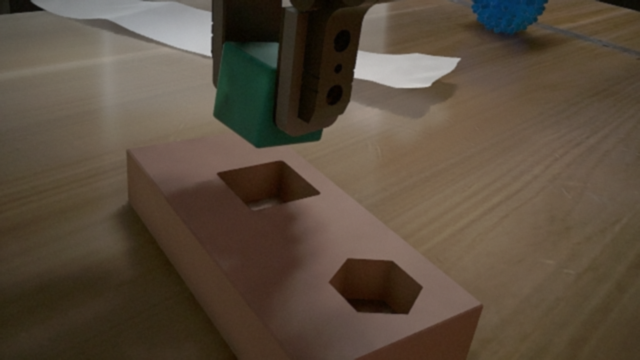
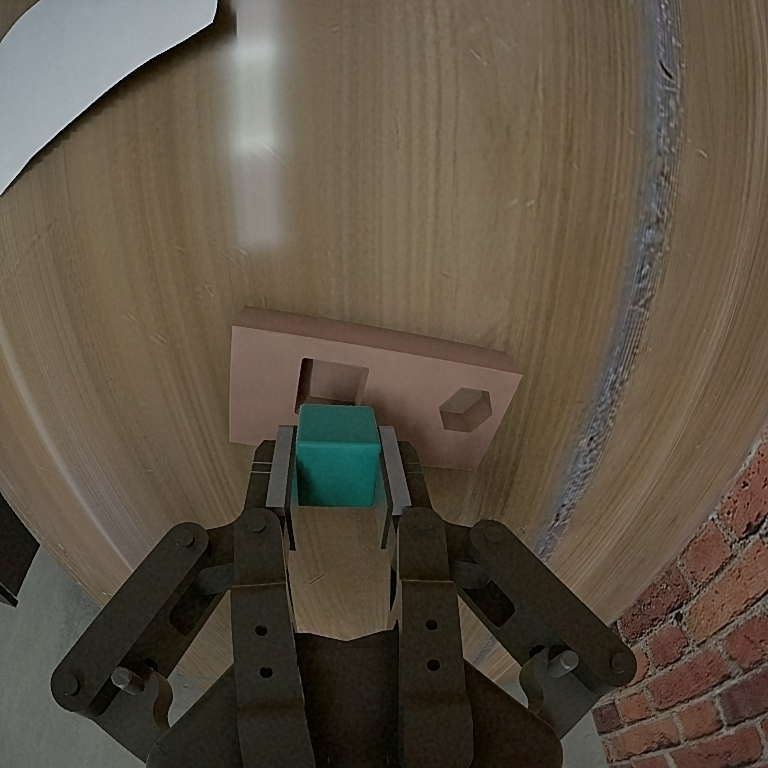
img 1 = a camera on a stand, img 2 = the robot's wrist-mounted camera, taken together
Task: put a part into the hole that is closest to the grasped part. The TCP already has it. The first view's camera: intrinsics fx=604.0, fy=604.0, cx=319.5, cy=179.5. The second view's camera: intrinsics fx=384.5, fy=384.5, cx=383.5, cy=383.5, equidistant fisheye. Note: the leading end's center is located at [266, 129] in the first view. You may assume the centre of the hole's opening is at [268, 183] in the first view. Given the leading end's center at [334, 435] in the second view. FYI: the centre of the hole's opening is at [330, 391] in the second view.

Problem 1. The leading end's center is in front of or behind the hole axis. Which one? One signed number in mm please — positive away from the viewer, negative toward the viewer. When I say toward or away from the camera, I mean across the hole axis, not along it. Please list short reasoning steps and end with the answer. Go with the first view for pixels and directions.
The first view: leading end at [266, 129], hole at [268, 183]
The second view: leading end at [334, 435], hole at [330, 391]
Let g be the gap along the axis, d the offset away from the first view's camera, and s the offset to the right in the first view
s ≈ -2.1 mm
In the first view it looks 17.5 mm out along the axis: 0.87 g + 0.5 d = 17.5
In the second view it looks 16.2 mm out along the axis: 0.55 g - 0.54 d - 0.64 s = 16.2
Solving: g = 22.7 mm, d = -4.4 mm
Answer: -4.4
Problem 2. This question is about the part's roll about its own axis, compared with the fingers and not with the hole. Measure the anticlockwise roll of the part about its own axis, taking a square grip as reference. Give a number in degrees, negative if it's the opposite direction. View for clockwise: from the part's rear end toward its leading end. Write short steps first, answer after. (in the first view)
Across its leading end, its midline runs from [232, 133] to [297, 126]
Square in the fingers, that would run from [233, 133] to [296, 126]
So it's rolled about 2° clockwise
Answer: -2
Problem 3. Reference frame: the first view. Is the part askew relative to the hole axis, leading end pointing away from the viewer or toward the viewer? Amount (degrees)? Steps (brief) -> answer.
Leading end at [266, 129]
10 mm back along its center line: [272, 101]
If it were straight, that would be at [268, 101]
The difference has a component of 0.7 px away from the viewer
At about 1.17 px/mm, that's 0.7 / 1.17 = 0.6 mm
Its rear end leans asin(0.6 / 10) = 3° that way, so its leading end points toward the viewer
Answer: toward, 3°
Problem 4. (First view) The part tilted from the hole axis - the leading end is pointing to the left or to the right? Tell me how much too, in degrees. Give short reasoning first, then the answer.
Leading end at [266, 129]
10 mm back along its center line: [272, 101]
If it were straight, that would be at [268, 101]
The difference has a component of 3.1 px to the right
At about 3.12 px/mm, that's 3.1 / 3.12 = 1.0 mm
Its rear end leans asin(1.0 / 10) = 6° that way, so its leading end points to the left
Answer: left, 6°
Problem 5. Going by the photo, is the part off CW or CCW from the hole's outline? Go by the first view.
It's off 6° CCW.
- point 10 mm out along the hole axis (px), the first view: [270, 158]
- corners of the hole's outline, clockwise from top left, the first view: [215, 172], [282, 159], [322, 194], [251, 211]
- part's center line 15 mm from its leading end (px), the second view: [335, 459]
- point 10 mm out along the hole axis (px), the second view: [330, 405]
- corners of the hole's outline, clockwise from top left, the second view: [302, 357], [369, 367], [356, 422], [294, 413]
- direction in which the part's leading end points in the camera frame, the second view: [-0.13, -0.43, 0.89]
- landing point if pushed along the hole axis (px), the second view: [334, 400]
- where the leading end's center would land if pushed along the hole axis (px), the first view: [261, 189]
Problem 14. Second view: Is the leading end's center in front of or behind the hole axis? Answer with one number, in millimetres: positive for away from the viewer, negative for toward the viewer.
4.5
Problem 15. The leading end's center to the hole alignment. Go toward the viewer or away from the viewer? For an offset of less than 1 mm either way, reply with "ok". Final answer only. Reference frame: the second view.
toward
